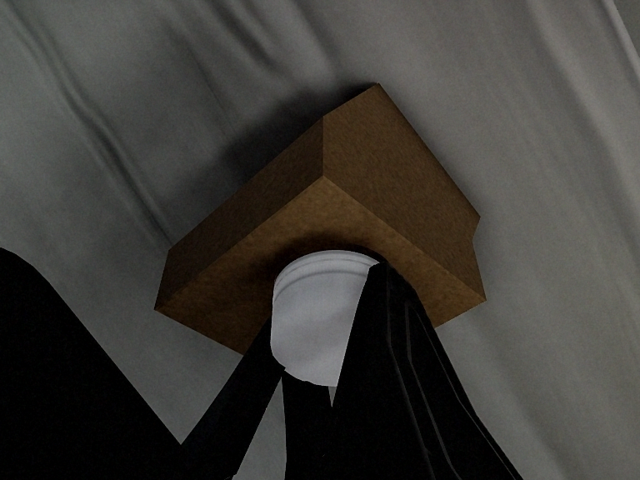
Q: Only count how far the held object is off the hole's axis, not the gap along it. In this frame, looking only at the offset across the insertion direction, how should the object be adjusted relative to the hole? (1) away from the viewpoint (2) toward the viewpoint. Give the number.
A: 1
